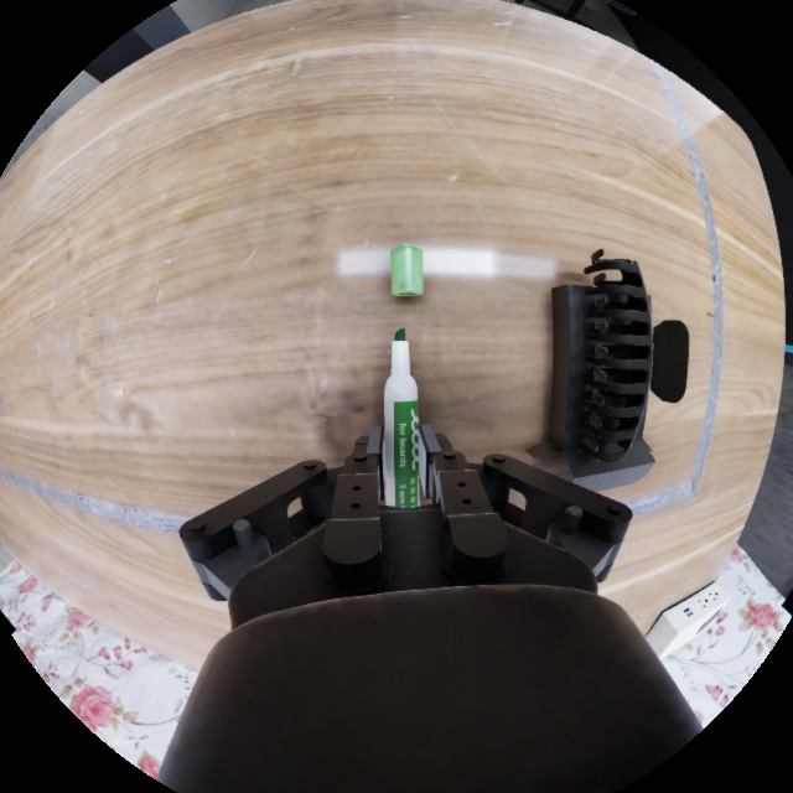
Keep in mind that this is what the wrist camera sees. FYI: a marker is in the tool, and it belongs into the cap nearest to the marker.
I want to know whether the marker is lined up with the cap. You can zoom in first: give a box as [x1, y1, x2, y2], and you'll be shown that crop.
[370, 280, 500, 410]
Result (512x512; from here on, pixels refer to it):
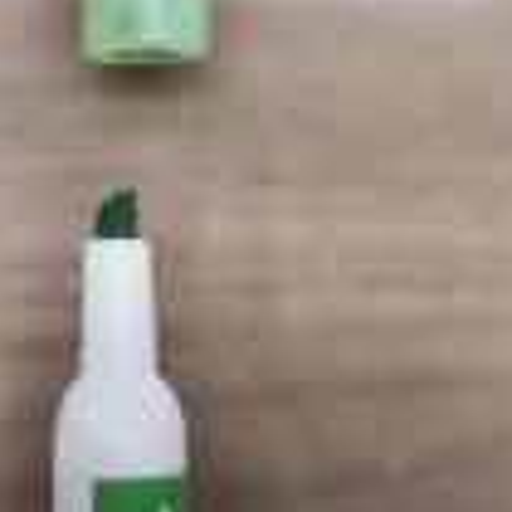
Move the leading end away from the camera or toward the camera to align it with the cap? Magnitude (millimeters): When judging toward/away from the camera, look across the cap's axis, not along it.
Unclear from this view: somewhere between 4.0 mm toward and 16.0 mm away. A closer look or another angle would help.
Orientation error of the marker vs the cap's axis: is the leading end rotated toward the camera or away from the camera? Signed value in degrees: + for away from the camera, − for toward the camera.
+5.5
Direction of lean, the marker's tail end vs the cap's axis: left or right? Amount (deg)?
0.1° left
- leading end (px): (122, 188)
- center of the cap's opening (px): (146, 55)
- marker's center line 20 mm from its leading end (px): (125, 349)
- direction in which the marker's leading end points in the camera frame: [-0.02, -1.00, -0.10]
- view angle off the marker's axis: 83.0°
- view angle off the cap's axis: 82.3°
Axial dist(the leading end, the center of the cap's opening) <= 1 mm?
no
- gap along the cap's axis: 17.4 mm
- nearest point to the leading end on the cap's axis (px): (149, 188)
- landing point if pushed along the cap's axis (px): (119, 48)
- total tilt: 5.5°
